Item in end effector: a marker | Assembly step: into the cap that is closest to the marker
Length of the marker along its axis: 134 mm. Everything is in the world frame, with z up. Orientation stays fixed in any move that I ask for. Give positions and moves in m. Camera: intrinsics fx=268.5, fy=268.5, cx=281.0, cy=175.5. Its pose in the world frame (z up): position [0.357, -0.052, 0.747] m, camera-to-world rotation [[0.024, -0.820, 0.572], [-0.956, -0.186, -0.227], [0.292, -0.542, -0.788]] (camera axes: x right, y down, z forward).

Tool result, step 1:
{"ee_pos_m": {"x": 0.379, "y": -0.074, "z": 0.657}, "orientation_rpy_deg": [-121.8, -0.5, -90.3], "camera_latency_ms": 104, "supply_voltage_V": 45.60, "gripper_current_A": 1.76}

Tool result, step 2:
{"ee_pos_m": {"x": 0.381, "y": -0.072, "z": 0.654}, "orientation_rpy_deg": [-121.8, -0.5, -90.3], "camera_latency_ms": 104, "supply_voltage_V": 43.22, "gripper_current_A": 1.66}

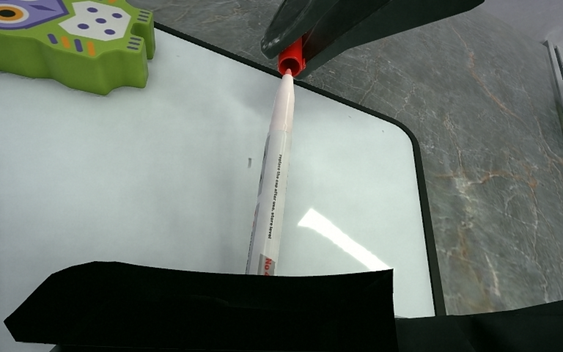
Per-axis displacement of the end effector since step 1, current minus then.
{"x": 0.002, "y": 0.002, "z": -0.003}

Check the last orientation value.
[-121.8, -0.5, -90.3]

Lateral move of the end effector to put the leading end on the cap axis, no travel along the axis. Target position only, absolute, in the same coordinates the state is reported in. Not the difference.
{"x": 0.381, "y": -0.072, "z": 0.654}
